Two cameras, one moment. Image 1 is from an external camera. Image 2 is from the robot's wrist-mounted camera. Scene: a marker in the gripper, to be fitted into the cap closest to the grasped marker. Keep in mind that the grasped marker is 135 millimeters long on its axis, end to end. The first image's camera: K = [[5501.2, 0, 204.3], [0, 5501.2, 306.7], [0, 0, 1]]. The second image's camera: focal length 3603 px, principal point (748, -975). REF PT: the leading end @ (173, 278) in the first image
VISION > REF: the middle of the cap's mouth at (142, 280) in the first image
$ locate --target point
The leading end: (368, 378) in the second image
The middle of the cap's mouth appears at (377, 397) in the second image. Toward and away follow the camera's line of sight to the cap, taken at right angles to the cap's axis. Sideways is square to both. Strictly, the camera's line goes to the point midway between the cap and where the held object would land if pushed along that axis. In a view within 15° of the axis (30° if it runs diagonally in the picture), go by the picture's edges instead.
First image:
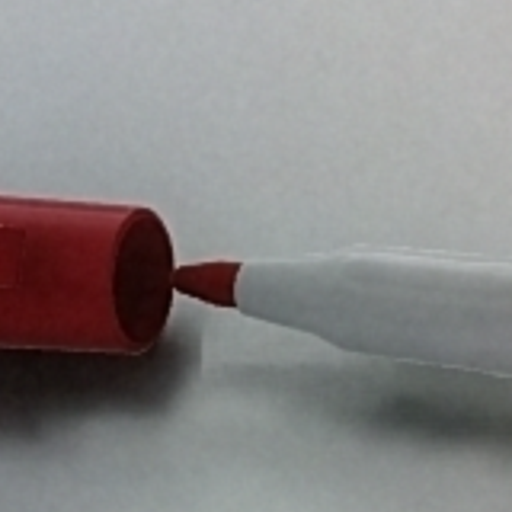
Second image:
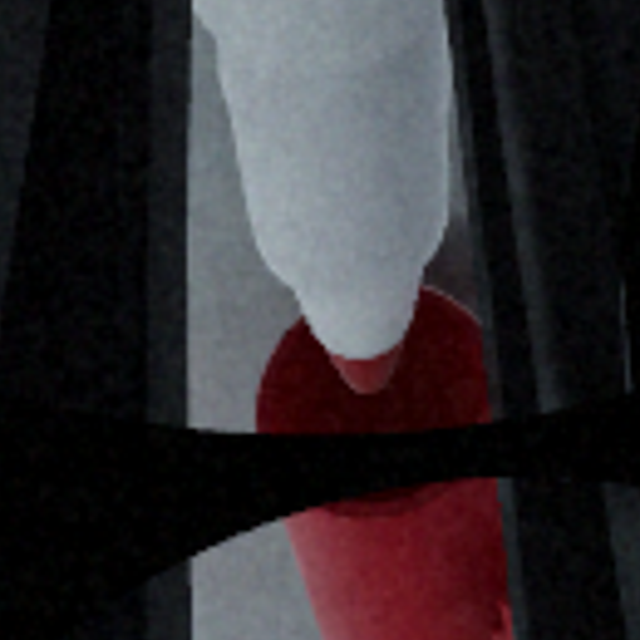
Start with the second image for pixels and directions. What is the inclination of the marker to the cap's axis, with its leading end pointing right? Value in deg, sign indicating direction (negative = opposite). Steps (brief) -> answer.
Leading end at (368, 378)
20 mm back along its center line: (343, 153)
If it were straight, that would be at (295, 150)
The difference has a component of 45.1 px right
At about 26.15 px/mm, that's 45.1 / 26.15 = 1.7 mm
Its tail end leans asin(1.7 / 20) = 5° that way, so its leading end points left
Answer: -5
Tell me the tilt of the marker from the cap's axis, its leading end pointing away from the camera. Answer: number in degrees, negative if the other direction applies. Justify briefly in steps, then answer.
If it were straight, the marker would be seen about 27° from end-on
It's seen about 25° from end-on
Its tail end leans 27 - 25 = 2° towards the camera, so its leading end points away from the camera
Answer: 2
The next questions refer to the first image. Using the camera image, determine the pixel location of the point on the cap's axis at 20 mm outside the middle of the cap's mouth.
(388, 295)
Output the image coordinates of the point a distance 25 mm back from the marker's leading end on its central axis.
(470, 311)
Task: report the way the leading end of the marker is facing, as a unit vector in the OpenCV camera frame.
[-0.85, -0.10, 0.52]
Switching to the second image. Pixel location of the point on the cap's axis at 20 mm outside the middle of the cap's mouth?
(305, 174)
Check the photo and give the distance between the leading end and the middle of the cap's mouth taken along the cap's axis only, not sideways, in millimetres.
2.6 mm
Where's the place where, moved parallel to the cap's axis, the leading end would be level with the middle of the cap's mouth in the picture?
(377, 405)
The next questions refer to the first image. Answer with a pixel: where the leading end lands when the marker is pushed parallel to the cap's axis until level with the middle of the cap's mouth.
(141, 276)
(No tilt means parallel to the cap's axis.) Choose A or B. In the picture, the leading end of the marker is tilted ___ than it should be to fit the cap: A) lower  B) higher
B
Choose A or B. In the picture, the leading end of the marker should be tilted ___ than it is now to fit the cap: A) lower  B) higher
A
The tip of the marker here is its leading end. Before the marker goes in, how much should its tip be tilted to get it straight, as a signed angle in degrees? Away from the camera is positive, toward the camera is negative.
-5°
